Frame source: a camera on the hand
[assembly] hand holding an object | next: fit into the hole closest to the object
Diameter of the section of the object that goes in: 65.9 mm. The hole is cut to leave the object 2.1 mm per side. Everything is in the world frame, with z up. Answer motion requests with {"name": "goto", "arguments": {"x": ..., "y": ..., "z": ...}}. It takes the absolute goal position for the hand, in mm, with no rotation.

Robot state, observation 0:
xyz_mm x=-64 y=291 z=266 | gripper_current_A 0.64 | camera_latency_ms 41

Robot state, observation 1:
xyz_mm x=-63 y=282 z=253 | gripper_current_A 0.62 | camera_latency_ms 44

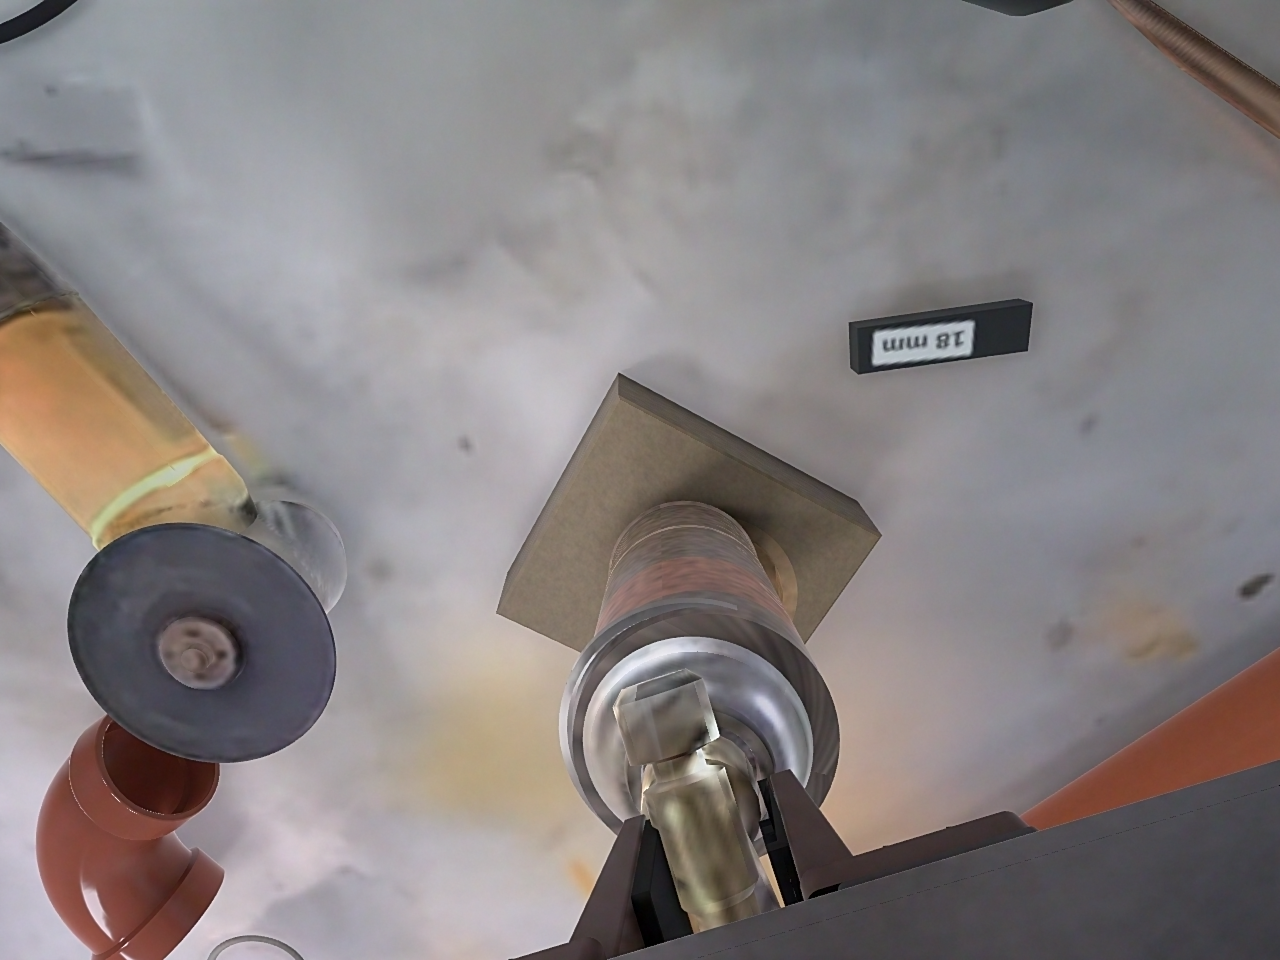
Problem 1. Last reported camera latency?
44 ms
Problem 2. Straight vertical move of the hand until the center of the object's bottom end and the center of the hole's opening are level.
{"name": "goto", "arguments": {"x": -63, "y": 282, "z": 246}}
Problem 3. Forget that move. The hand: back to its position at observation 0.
{"name": "goto", "arguments": {"x": -64, "y": 291, "z": 266}}
